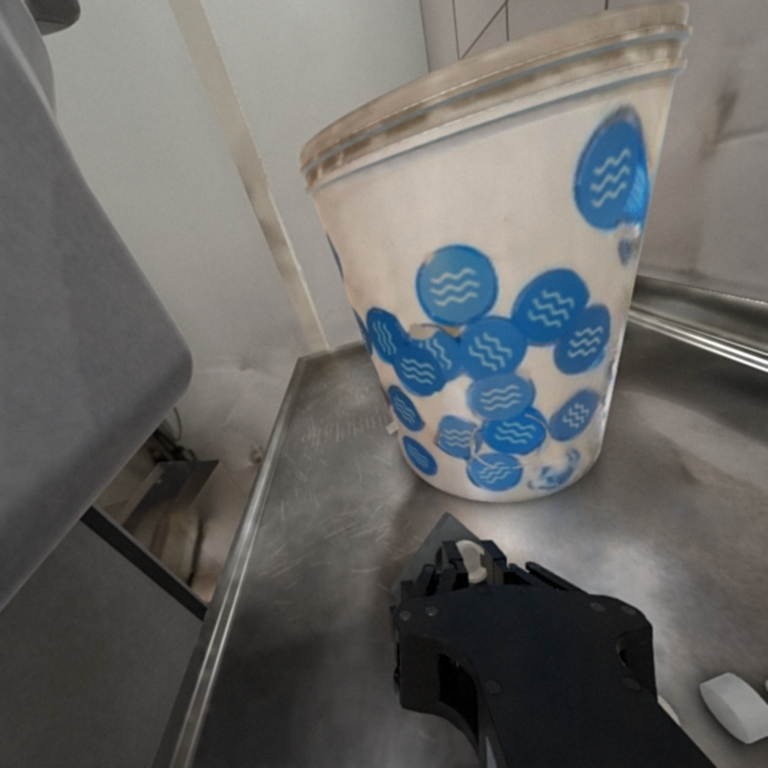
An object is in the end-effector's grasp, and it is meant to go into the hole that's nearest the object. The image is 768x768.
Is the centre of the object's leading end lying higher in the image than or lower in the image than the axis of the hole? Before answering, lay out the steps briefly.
Leading end at (466, 557), hole at (450, 560)
Gap along the axis ≈ 14.2 mm
Pushed straight in, it lands at (460, 553)
Its miss has a component of 7.7 px toward the top of the picture
Scale that way ≈ 1.81 px/mm
Offset = 7.7 / 1.81 = 4.3 mm
Answer: higher

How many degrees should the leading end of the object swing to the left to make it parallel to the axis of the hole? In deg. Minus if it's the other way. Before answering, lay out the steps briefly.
Leading end at (466, 557)
10 mm back along its center line: (470, 561)
If it were straight, that would be at (470, 561)
The difference has a component of 0.3 px to the left
At about 1.81 px/mm, that's 0.3 / 1.81 = 0.2 mm
Its tail end leans asin(0.2 / 10) = 1° that way, so its leading end points to the right
Answer: 1
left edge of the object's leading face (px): (449, 557)
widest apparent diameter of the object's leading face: 37 px
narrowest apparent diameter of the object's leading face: 32 px
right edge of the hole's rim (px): (466, 560)
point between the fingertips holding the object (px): (468, 556)
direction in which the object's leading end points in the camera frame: [0.01, 0.35, 0.94]
